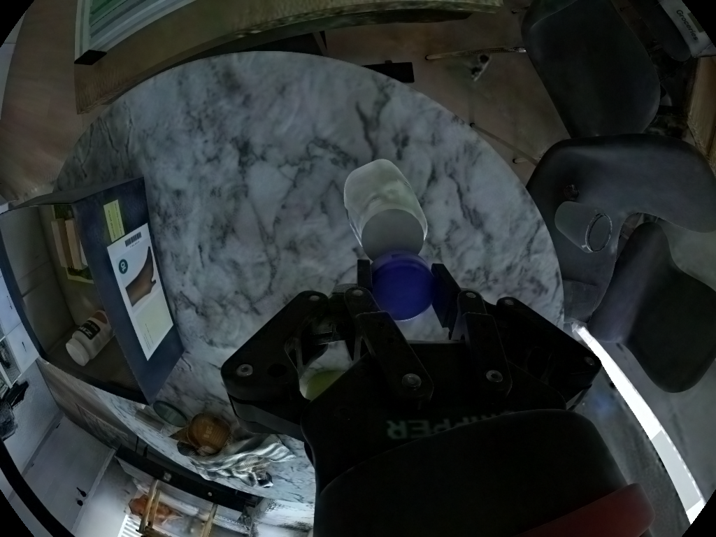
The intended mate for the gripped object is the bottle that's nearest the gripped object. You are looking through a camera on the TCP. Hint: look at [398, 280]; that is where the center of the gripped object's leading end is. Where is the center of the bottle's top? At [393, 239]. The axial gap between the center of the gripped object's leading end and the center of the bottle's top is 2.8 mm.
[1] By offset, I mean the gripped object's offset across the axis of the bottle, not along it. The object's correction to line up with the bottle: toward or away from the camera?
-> Toward
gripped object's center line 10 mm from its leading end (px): [400, 288]
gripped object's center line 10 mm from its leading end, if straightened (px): [400, 288]
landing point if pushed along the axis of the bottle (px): [397, 277]
